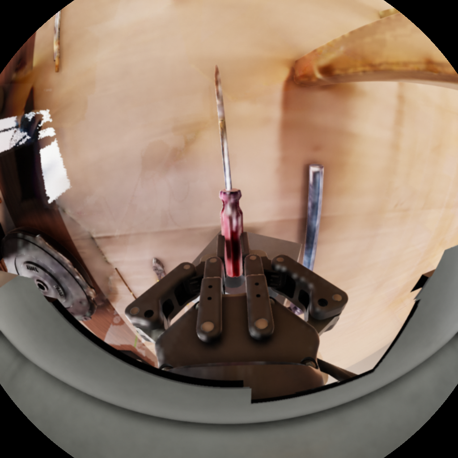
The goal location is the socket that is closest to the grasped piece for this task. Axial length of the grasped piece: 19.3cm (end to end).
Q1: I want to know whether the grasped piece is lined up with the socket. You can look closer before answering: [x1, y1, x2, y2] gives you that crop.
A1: [170, 200, 290, 320]
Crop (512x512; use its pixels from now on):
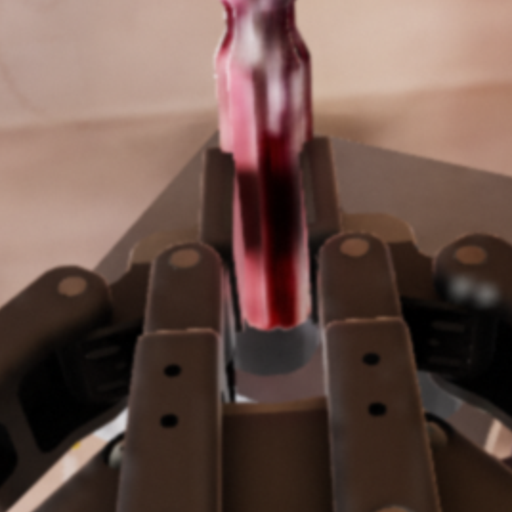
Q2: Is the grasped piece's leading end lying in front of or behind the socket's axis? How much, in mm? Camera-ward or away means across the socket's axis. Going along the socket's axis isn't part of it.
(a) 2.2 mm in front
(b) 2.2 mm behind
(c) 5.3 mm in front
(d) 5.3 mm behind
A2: d
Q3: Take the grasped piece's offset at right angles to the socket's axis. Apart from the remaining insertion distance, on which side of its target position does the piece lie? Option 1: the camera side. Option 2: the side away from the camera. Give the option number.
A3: 2
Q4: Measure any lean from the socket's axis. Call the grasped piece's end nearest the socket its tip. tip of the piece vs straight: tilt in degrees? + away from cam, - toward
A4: -11°
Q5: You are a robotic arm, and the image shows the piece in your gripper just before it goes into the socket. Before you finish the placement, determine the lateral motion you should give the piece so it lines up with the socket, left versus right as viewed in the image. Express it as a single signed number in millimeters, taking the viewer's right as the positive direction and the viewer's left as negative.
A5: -1.9 mm
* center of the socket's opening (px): (270, 338)
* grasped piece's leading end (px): (276, 313)
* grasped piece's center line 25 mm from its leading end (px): (270, 222)
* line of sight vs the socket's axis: 41°
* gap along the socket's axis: 3.0 mm
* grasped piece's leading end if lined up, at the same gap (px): (269, 330)
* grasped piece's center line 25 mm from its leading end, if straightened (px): (270, 235)
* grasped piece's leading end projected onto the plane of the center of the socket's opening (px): (277, 321)
